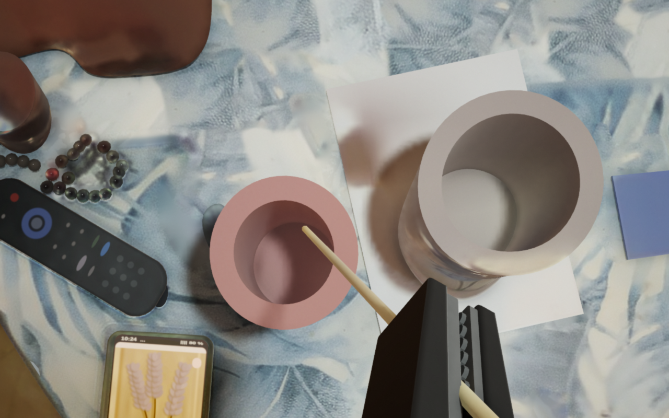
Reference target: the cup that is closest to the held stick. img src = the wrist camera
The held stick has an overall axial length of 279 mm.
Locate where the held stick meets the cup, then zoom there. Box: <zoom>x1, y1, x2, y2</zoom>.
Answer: <zoom>190, 90, 460, 360</zoom>
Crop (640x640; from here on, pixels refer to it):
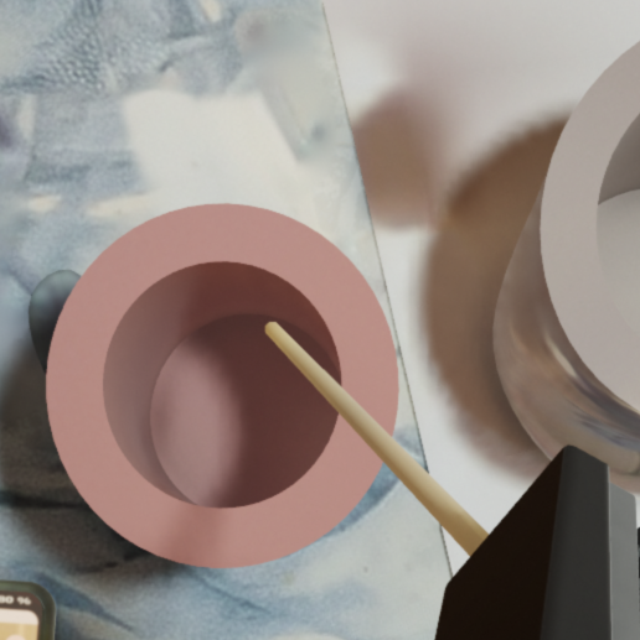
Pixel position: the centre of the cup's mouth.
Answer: [223, 383]
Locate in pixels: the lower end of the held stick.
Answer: [272, 329]
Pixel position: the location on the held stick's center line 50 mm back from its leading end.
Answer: [304, 362]
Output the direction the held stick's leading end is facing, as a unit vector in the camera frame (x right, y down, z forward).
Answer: [-0.15, -0.10, 0.98]
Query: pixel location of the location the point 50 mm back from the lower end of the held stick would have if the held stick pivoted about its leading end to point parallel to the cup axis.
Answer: [261, 308]
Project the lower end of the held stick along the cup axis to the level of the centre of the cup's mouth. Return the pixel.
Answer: [276, 336]
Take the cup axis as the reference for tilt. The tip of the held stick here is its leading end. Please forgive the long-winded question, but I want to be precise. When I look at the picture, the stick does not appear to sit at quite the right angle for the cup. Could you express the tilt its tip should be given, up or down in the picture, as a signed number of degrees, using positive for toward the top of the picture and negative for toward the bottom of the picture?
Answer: -11°
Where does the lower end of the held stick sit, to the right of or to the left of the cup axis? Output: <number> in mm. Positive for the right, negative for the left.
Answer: 11.8
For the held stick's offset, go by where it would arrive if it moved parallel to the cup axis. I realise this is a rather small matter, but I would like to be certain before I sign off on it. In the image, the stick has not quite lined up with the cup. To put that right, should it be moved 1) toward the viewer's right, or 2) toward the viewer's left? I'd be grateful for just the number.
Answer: 2
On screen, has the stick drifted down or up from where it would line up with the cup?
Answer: Up
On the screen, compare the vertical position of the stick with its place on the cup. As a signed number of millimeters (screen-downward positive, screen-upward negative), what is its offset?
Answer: -10.5 mm
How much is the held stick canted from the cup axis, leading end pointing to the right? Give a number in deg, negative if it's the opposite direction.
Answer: -9
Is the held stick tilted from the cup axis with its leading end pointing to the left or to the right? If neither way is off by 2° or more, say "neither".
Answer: left
